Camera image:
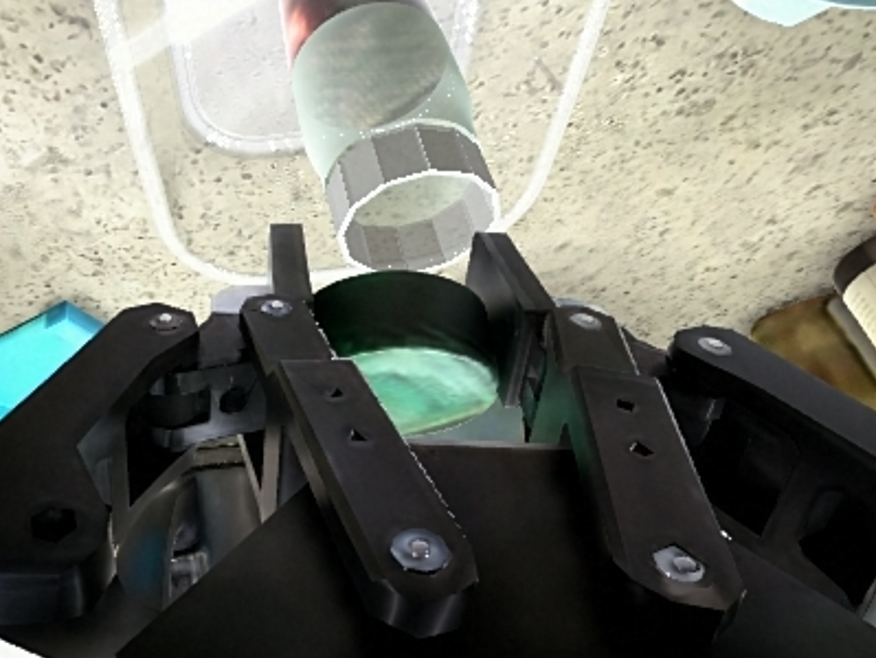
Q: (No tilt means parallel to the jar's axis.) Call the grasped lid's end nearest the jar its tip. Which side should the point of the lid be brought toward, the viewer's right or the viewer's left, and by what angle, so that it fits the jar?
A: The viewer's left, 8°

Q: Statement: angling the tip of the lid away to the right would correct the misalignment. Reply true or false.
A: false

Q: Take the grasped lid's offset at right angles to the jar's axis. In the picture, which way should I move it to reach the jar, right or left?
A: right

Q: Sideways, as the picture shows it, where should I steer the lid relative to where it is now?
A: Further right

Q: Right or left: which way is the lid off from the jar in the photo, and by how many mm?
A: Left, 12.0 mm

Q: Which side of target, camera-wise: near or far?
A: Far.
